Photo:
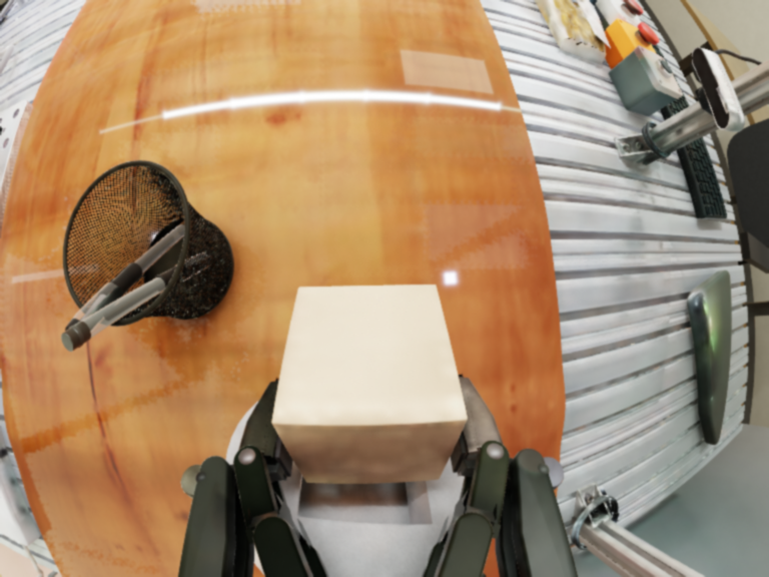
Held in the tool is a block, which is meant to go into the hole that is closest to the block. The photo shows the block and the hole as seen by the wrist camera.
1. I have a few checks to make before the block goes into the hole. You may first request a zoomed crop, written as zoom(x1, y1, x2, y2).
zoom(190, 227, 540, 577)
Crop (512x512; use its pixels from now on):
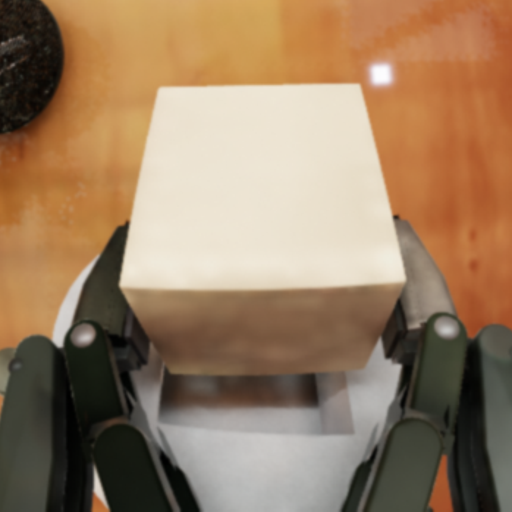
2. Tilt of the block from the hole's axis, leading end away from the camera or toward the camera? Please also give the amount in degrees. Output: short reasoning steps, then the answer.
Leading end at (264, 284)
50 mm back along its center line: (261, 191)
If it were straight, that would be at (301, 164)
The difference has a component of 30.1 px toward the camera
At about 2.27 px/mm, that's 30.1 / 2.27 = 13.3 mm
Its rear end leans asin(13.3 / 50) = 15° that way, so its leading end points away from the camera
So: away, 15°
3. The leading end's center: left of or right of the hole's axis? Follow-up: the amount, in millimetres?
left, 3.8 mm
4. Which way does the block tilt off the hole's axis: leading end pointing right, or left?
right
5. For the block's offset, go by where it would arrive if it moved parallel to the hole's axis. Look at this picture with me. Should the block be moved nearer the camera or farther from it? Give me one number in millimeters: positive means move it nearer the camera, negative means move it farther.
+12.3 mm
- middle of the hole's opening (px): (256, 346)
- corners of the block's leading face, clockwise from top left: (184, 208), (341, 205), (365, 369), (169, 374)
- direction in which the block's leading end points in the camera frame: [-0.01, 0.77, 0.64]
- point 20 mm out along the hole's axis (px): (268, 312)
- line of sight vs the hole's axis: 34°
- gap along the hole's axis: 18.5 mm
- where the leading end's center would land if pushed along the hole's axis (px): (254, 316)
